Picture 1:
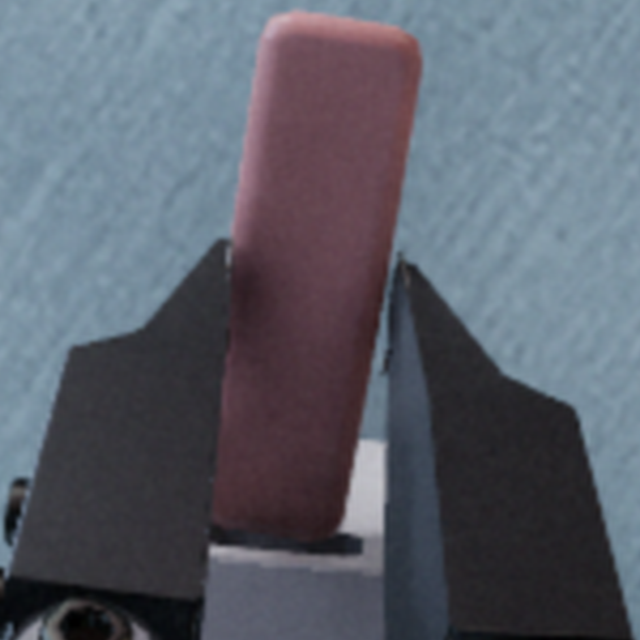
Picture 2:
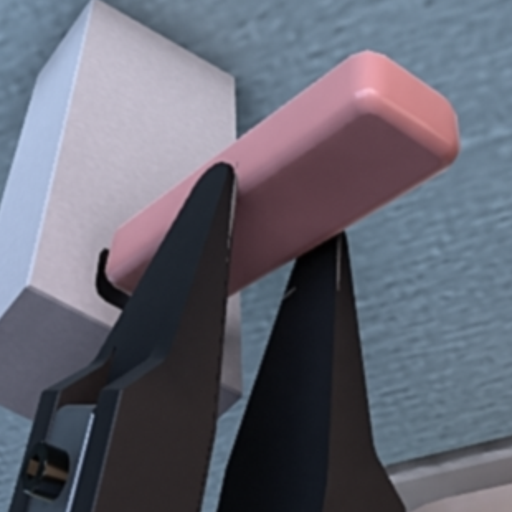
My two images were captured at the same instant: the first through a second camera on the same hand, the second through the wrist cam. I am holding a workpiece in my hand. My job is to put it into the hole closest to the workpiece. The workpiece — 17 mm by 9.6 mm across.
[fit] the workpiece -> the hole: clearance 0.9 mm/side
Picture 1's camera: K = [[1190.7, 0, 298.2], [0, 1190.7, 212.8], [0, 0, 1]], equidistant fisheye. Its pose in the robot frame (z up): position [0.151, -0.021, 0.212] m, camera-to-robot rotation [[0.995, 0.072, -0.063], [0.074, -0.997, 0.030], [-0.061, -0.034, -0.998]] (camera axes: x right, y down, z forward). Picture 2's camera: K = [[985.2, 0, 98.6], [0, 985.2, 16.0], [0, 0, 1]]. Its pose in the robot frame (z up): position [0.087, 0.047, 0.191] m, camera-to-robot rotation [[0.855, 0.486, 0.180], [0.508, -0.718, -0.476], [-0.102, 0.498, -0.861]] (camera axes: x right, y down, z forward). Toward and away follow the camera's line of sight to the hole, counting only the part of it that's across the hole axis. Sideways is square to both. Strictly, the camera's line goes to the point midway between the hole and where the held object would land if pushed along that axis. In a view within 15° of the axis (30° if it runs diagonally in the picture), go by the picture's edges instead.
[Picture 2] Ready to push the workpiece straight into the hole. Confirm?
Not yet. Swing the workpiece's tail end 10° left and 9° away from the camera, pivoting on its leading end. Twist it 2° clockwise, as seen from its tail end. Move the workpiece 1.9 mm right. Then push it straight in.

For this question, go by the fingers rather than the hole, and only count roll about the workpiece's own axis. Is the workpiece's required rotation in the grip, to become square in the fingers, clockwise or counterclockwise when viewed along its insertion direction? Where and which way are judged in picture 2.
Counterclockwise

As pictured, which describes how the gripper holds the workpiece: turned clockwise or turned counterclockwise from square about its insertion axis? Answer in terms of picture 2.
It's held turned clockwise from square.
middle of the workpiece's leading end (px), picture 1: (267, 523)
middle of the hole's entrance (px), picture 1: (281, 539)
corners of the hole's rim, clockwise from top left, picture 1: (207, 520), (363, 534), (362, 558), (193, 543)
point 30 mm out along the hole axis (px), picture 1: (300, 278)
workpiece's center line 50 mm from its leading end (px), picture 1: (336, 89)
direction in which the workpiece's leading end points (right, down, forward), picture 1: [-0.15, 0.97, 0.18]
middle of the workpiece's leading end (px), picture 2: (143, 280)
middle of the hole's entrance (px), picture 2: (147, 294)
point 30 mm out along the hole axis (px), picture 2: (259, 172)
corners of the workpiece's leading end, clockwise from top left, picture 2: (109, 233), (186, 278), (179, 328), (98, 282)
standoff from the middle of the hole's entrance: 1.6 mm
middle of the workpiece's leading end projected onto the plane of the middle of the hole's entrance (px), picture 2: (138, 286)
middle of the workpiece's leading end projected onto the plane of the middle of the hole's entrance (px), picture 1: (266, 536)

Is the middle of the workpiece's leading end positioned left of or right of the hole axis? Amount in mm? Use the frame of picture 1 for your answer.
left, 1.8 mm
